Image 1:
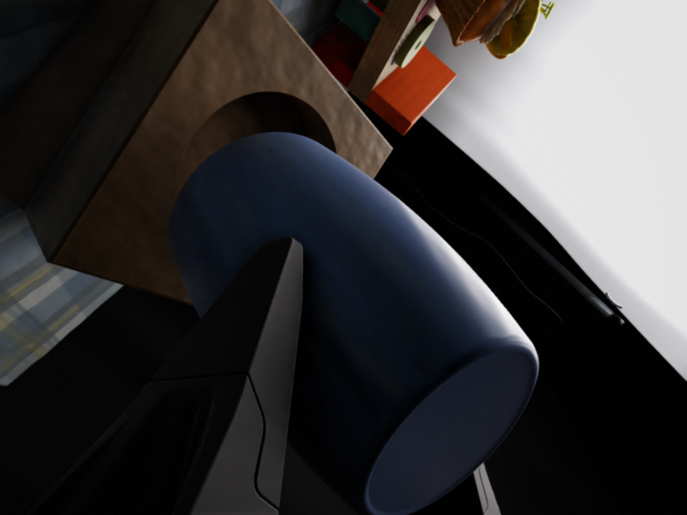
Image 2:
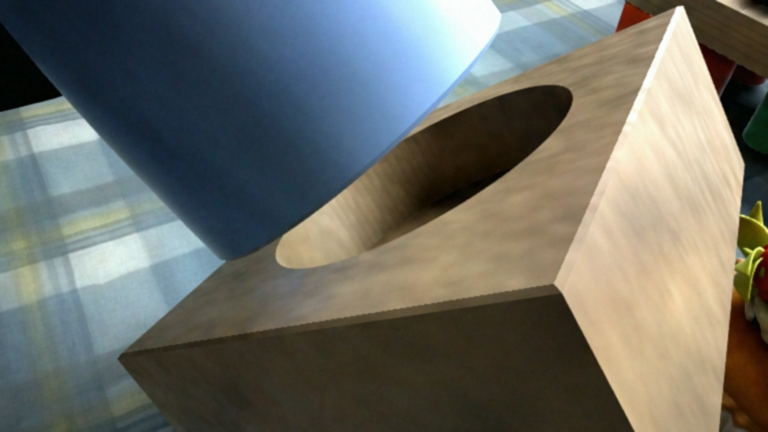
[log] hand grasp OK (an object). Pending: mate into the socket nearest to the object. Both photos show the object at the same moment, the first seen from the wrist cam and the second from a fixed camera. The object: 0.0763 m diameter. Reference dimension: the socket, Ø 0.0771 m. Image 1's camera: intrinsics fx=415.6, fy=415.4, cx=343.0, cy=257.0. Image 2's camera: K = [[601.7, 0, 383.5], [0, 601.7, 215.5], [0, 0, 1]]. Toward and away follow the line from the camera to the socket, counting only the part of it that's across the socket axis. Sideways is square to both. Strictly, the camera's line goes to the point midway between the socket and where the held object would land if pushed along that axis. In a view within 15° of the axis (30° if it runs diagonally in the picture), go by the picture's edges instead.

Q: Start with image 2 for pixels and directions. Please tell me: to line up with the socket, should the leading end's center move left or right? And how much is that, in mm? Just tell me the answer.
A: Right, 7.9 mm
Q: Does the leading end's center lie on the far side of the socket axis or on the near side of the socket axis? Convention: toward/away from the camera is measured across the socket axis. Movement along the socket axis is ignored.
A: Near side
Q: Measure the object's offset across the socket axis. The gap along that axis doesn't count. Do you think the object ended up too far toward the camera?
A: Yes
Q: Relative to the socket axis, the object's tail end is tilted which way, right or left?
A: Left
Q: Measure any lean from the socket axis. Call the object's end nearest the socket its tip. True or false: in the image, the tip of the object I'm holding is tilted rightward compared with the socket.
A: True
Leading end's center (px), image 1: [270, 228]
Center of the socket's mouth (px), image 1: [267, 188]
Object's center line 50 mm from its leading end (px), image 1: [331, 295]
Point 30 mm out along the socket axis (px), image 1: [309, 214]
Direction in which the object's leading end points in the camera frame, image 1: [-0.51, -0.47, 0.72]
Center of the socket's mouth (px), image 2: [415, 169]
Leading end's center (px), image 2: [355, 136]
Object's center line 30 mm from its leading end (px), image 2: [258, 23]
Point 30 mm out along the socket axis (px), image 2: [350, 55]
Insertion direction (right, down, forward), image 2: [0.50, 0.82, 0.28]
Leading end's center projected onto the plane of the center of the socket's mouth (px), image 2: [391, 195]
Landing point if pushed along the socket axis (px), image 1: [250, 214]
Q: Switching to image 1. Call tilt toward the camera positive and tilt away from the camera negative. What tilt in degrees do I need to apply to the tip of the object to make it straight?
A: +8°
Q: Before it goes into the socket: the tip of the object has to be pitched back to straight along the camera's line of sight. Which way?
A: Toward the lens
